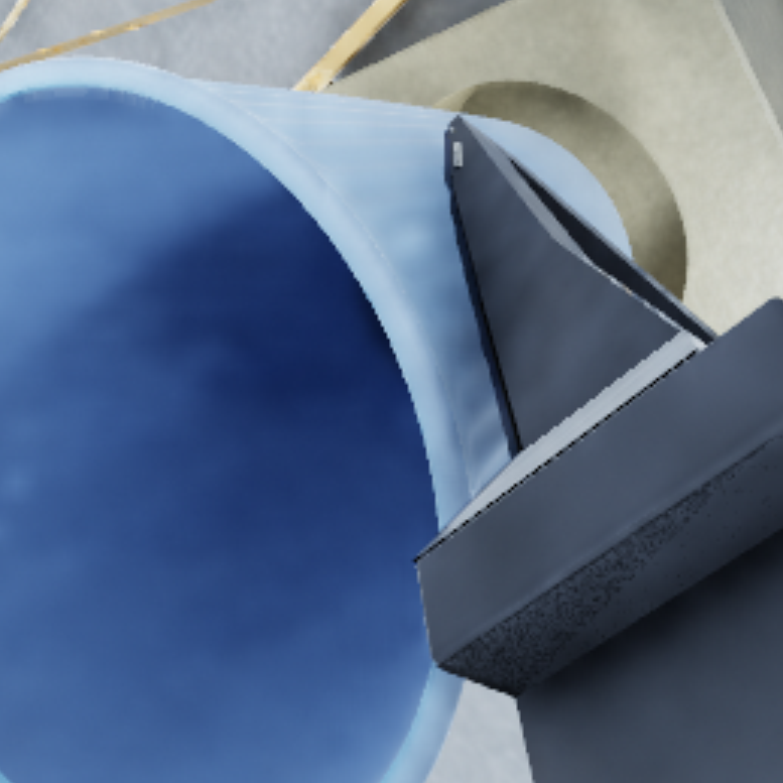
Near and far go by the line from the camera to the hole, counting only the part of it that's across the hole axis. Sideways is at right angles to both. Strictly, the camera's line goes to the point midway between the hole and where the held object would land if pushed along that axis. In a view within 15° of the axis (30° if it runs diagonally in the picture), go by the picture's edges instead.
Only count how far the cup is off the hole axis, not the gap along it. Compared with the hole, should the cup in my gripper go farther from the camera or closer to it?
It should go farther from the camera.
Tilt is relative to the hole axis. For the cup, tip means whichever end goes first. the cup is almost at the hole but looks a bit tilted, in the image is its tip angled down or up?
its tip is angled down.
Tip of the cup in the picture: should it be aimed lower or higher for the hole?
higher
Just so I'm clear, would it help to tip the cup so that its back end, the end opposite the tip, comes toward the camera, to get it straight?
No
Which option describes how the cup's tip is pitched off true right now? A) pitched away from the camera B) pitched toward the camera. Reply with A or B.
A
